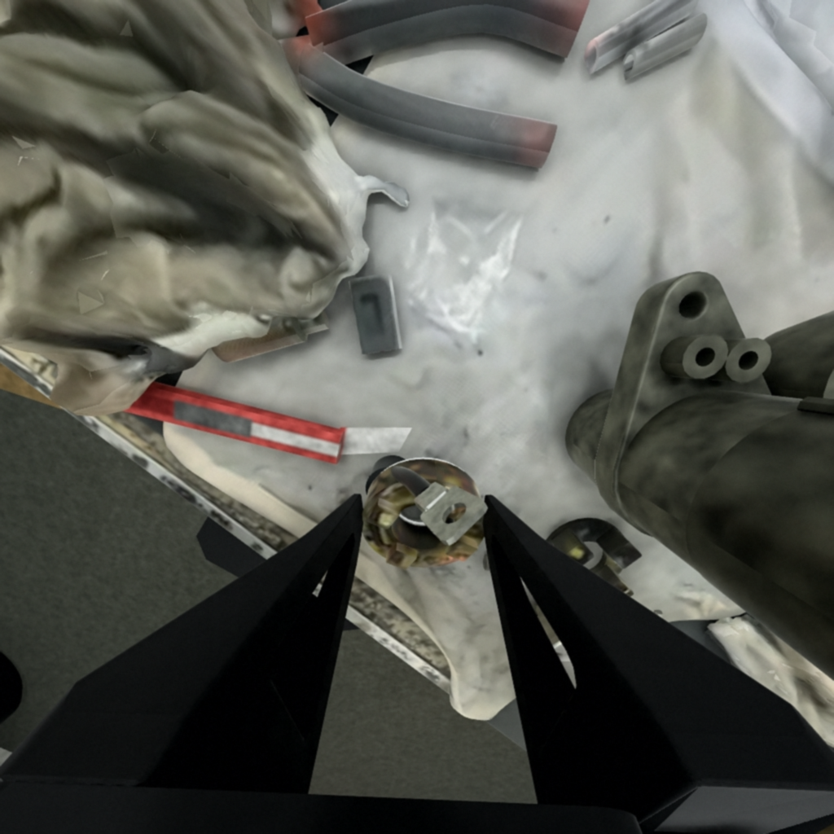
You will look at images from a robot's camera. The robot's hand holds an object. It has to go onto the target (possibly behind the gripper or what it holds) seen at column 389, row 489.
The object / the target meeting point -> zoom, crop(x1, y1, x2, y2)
crop(260, 390, 600, 730)
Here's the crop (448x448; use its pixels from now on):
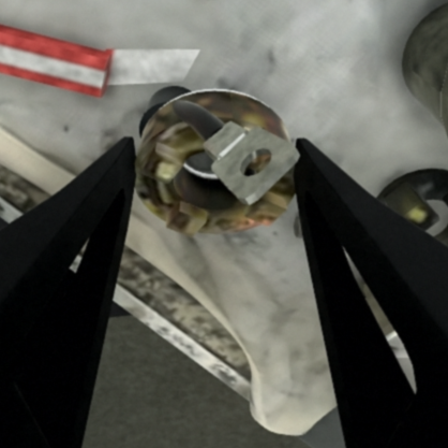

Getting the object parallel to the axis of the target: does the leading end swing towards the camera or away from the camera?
away

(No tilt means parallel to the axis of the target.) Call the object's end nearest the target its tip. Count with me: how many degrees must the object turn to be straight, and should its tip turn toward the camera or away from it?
12.9 degrees, away from the camera.

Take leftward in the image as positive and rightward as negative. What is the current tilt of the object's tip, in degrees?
1.6°

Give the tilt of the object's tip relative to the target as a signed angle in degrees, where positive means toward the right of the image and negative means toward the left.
-1.6°

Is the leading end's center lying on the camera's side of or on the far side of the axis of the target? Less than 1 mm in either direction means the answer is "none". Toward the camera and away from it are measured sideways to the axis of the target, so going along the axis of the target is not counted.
camera's side

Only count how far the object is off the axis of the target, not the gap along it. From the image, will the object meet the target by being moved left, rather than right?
Yes

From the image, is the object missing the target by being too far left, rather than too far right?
No
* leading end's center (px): (215, 147)
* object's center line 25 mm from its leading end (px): (215, 210)
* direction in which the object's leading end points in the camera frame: [0.01, -0.45, 0.89]

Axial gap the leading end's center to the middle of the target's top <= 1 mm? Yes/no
no
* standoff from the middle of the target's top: 15.2 mm
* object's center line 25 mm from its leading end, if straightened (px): (215, 195)
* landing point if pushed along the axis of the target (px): (215, 126)
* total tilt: 13.0°
